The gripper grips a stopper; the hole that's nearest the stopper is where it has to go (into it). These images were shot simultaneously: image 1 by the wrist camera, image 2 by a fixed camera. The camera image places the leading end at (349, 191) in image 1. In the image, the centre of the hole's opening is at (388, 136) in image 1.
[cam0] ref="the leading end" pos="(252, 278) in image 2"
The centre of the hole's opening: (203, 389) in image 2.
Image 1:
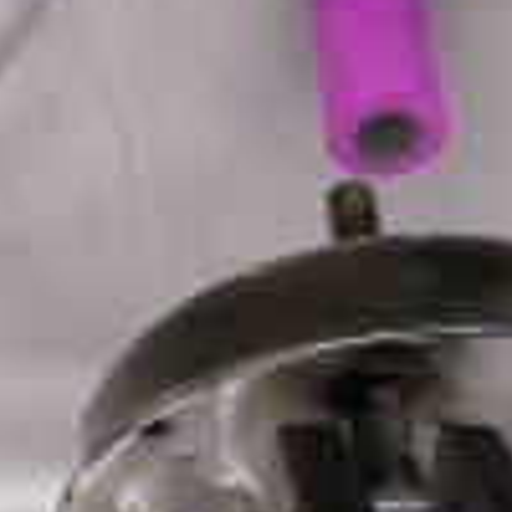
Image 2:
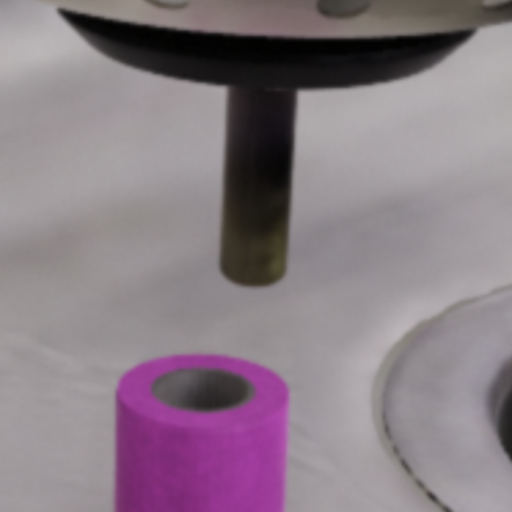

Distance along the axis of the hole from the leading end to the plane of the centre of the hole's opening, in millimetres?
10.0 mm
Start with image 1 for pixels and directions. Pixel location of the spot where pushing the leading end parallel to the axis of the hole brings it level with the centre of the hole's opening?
(342, 136)
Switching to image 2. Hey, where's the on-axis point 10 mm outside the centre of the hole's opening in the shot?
(206, 294)
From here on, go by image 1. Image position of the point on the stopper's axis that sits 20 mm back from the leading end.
(366, 310)
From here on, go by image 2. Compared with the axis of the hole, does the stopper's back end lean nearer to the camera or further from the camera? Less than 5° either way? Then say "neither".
neither
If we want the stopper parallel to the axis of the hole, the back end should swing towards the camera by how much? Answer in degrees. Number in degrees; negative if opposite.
0
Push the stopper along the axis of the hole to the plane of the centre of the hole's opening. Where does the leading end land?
(248, 371)
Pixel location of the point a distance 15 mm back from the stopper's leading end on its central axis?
(259, 134)
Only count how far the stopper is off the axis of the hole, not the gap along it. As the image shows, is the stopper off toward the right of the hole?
Yes
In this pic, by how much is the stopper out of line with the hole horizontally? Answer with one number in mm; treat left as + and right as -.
-4.4 mm
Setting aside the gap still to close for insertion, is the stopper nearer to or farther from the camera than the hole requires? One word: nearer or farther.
farther
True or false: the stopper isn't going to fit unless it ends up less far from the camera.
True
